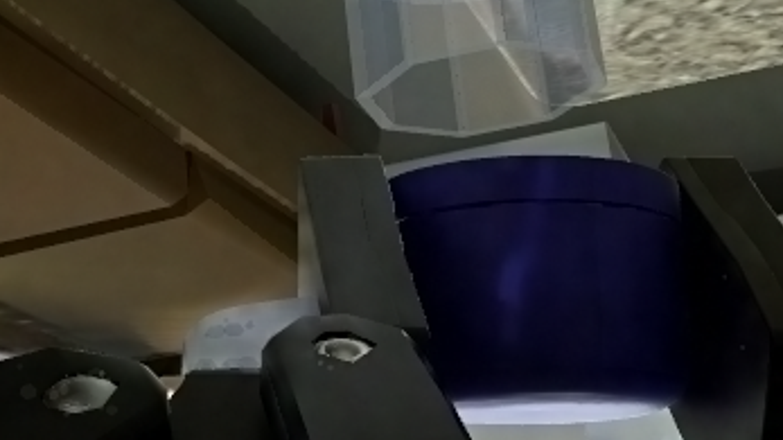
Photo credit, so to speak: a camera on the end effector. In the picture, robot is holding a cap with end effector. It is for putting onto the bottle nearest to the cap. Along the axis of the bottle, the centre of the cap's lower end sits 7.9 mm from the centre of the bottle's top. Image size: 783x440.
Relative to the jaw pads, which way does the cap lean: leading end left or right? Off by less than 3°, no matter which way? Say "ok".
ok

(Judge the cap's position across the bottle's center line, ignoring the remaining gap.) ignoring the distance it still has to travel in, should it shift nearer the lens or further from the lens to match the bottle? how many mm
nearer the lens, 7 mm

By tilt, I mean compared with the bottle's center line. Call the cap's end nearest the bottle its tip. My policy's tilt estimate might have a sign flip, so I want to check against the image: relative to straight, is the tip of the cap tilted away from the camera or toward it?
The tip is tilted toward the camera.

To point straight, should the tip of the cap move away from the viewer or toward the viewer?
away

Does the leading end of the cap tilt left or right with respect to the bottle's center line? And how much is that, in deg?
right, 5.4°

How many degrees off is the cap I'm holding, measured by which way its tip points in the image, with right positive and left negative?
5.4°

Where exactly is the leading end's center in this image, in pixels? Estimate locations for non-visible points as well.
(523, 193)

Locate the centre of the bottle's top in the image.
(481, 91)

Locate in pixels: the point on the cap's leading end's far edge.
(527, 225)

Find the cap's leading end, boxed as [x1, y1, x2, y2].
[370, 154, 678, 225]

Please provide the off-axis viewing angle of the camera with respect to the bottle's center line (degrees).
68.6°

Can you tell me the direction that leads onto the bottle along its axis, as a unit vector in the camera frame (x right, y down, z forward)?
[-0.08, -0.92, 0.39]

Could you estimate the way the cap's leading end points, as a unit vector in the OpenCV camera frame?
[0.00, -0.95, 0.31]

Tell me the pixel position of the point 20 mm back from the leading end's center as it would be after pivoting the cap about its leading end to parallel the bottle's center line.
(552, 400)

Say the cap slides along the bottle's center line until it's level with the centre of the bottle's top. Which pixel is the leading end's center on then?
(511, 115)

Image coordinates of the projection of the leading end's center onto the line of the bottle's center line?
(492, 171)

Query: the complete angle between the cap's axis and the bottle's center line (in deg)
7.0°
